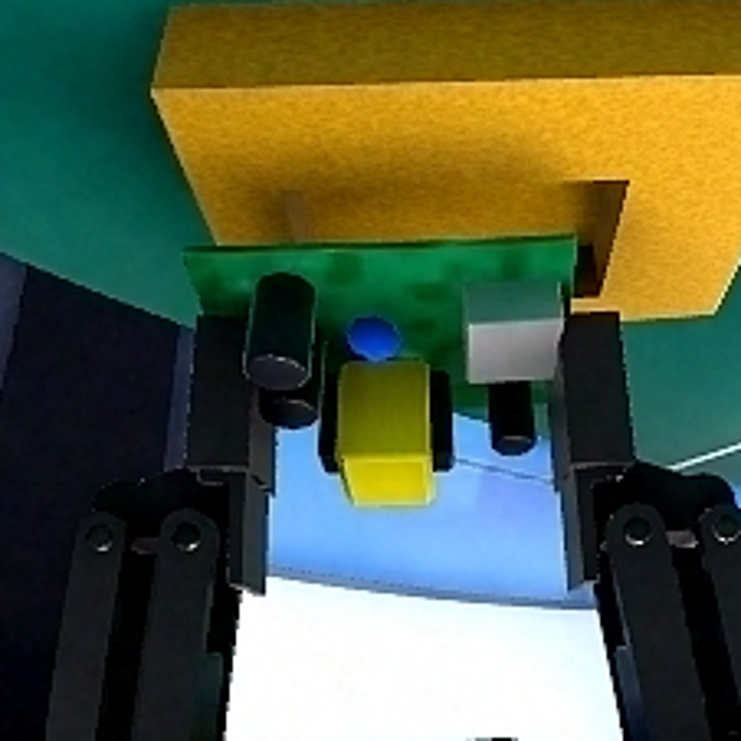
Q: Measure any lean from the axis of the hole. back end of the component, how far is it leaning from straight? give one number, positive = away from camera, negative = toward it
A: -13°
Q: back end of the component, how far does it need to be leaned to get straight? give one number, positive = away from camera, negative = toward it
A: +13°
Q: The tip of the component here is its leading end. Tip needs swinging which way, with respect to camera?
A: Toward the camera.
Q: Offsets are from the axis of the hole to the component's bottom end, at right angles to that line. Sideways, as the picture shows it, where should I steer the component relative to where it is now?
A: Further right
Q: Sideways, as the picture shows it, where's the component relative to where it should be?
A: Too far left
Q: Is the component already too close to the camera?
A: Yes
